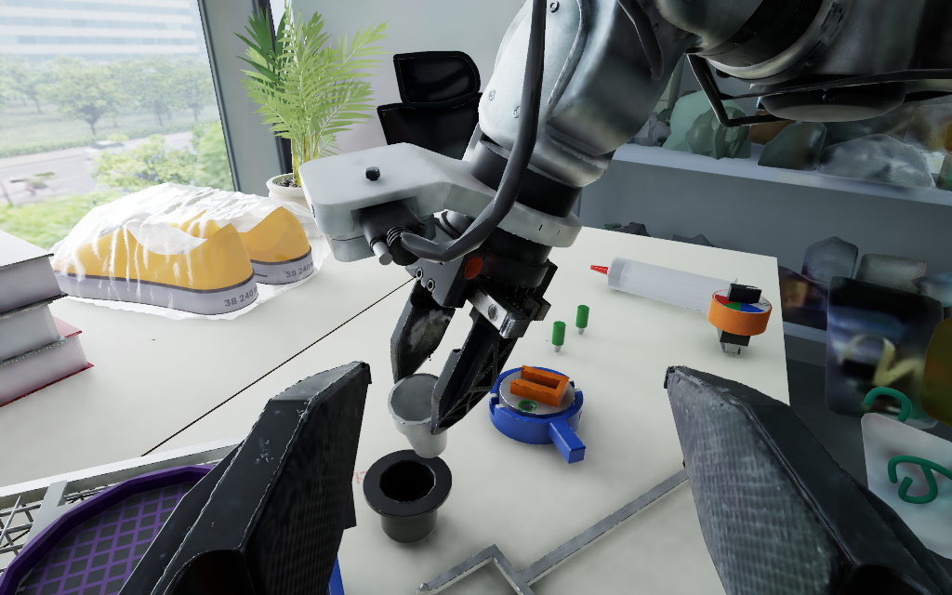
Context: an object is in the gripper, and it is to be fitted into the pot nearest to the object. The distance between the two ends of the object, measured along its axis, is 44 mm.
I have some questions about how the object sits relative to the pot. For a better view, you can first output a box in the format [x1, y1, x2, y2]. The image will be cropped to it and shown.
[350, 340, 540, 530]
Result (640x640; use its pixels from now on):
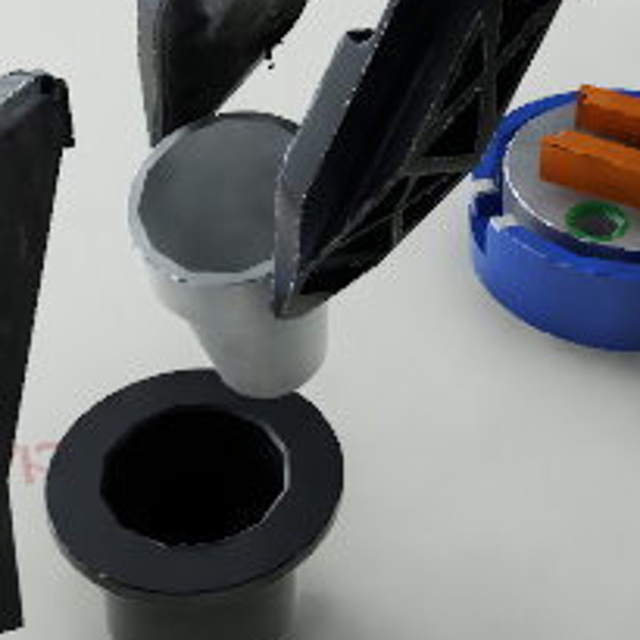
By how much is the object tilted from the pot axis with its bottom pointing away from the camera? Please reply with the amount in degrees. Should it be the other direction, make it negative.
16.4
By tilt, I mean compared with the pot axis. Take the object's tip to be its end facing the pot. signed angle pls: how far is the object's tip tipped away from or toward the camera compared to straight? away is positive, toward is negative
+16.4°
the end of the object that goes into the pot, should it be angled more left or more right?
left
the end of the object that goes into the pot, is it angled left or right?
right
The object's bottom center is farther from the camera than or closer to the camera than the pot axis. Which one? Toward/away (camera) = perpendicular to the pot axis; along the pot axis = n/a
Farther
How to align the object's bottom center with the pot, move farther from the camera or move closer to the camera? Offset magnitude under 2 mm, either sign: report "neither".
Closer
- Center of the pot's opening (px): (195, 471)
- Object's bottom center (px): (270, 345)
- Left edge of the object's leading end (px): (212, 354)
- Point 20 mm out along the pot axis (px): (191, 379)
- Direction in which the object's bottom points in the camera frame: [0.08, 0.73, 0.68]
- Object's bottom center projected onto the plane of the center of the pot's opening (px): (272, 404)
